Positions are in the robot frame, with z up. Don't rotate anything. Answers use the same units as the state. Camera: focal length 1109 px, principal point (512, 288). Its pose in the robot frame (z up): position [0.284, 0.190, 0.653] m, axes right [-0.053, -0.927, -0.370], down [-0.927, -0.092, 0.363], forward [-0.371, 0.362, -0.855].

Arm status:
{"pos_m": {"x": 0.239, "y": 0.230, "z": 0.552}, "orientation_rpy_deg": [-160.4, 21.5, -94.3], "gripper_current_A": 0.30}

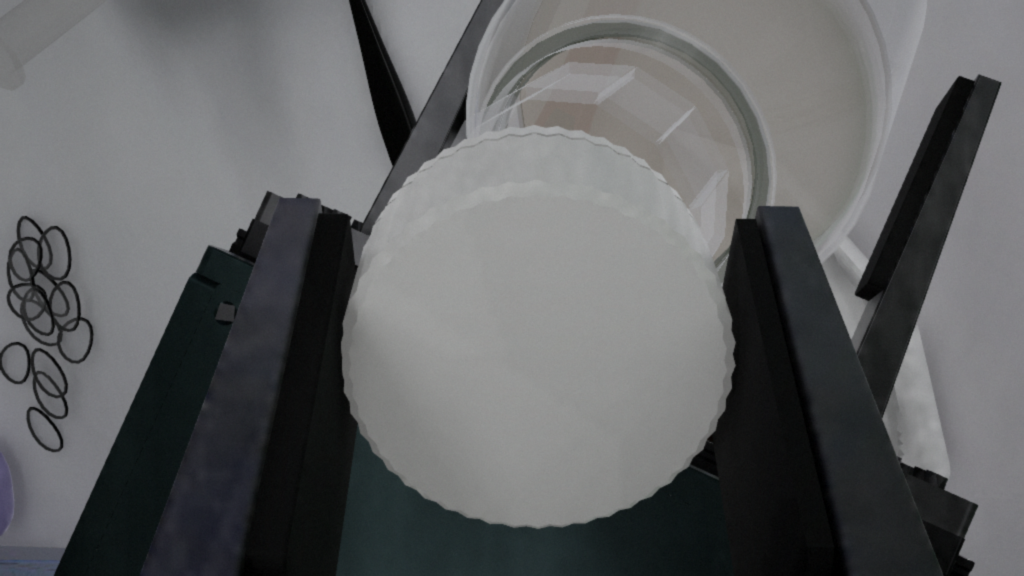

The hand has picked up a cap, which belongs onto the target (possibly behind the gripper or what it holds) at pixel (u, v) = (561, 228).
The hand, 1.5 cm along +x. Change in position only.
{"x": 0.015, "y": 0.000, "z": 0.000}
